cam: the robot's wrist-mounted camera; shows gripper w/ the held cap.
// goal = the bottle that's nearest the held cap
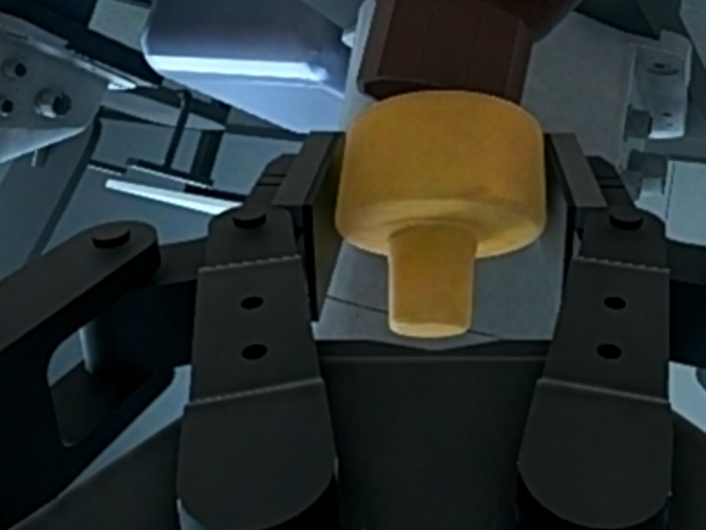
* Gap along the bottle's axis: 6.1 mm
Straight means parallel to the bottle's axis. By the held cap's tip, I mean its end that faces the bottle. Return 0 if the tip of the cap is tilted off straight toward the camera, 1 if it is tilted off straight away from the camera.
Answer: 1
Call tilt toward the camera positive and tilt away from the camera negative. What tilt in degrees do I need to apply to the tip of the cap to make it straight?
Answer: +15°
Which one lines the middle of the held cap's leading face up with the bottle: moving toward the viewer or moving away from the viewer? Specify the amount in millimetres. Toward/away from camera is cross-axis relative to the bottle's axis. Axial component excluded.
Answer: 2.8 mm away
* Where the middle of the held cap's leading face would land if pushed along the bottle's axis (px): (451, 105)
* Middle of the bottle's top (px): (435, 104)
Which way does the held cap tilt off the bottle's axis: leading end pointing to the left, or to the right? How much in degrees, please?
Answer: 11° left
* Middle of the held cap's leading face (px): (445, 133)
